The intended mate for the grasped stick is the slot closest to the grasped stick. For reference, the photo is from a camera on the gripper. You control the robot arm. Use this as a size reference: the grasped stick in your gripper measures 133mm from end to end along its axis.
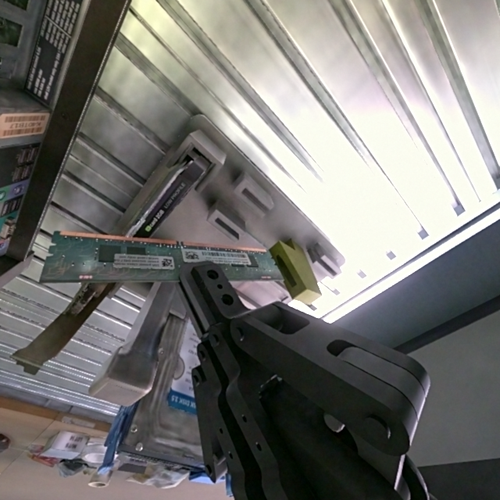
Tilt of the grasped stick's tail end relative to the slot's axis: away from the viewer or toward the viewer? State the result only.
Away
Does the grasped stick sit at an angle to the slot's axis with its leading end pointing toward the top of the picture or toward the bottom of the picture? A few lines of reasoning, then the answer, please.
Leading end at (275, 264)
50 mm back along its center line: (217, 261)
If it were straight, that would be at (230, 242)
The difference has a component of 23.2 px toward the bottom of the picture
At about 1.57 px/mm, that's 23.2 / 1.57 = 14.8 mm
Its tail end leans asin(14.8 / 50) = 17° that way, so its leading end points toward the top of the picture
Final answer: Up
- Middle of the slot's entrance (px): (285, 269)
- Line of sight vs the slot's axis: 35 degrees
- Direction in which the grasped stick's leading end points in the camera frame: [0.83, 0.07, 0.55]
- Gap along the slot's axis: 15.1 mm
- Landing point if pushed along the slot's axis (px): (285, 269)
